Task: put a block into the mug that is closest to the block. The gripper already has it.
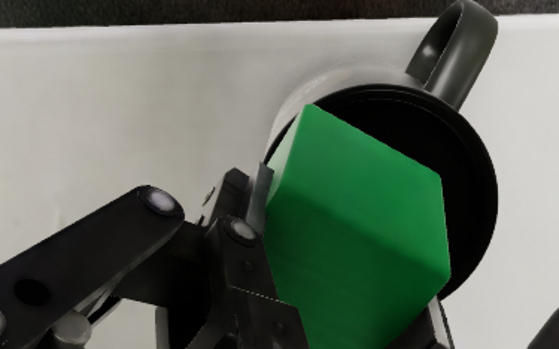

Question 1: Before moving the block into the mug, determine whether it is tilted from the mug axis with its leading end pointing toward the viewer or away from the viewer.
toward
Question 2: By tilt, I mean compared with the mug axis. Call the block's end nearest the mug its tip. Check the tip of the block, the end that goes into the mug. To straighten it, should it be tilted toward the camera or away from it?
Away from it
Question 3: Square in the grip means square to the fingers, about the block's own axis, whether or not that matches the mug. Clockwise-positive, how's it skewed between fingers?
-6°
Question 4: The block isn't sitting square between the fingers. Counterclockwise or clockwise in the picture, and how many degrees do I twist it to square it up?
Clockwise, 6°
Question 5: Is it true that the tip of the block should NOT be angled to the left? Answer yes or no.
no
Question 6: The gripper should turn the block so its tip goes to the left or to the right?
So the tip goes to the left.
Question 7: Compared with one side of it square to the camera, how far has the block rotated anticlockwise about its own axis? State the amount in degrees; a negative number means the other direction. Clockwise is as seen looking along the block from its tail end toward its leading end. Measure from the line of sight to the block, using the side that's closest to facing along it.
-22
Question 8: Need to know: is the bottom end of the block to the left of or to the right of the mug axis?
left
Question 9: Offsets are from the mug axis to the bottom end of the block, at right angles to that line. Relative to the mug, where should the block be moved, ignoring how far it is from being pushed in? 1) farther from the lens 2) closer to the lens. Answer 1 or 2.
1
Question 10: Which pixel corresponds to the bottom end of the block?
(337, 193)
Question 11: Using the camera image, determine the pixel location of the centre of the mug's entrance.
(379, 208)
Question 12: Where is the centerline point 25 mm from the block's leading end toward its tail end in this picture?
(329, 240)
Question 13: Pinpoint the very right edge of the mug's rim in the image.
(486, 185)
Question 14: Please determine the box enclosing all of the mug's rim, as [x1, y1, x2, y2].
[267, 99, 487, 311]
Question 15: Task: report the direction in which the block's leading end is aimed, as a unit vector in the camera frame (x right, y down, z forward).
[0.05, -0.47, 0.88]
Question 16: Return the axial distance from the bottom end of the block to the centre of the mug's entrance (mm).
12.3
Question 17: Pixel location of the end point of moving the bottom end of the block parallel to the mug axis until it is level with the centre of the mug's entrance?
(336, 183)
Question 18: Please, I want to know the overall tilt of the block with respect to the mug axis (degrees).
19
